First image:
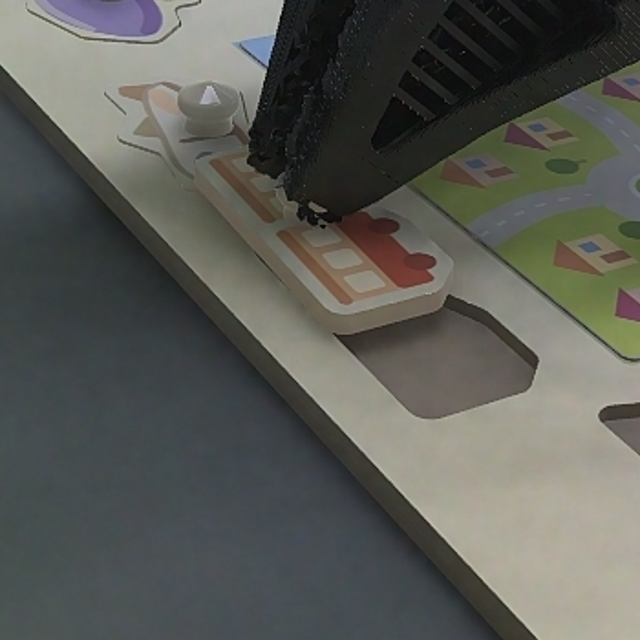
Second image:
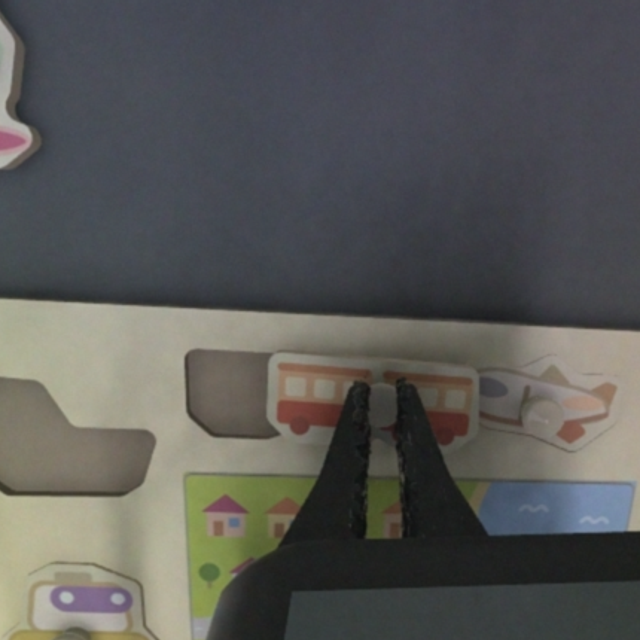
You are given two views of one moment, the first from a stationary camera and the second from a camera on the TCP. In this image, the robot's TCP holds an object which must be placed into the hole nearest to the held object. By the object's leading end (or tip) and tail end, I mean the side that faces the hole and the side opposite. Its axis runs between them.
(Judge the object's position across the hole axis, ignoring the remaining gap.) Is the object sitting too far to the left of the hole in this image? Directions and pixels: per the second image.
No
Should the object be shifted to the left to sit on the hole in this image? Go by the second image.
Yes
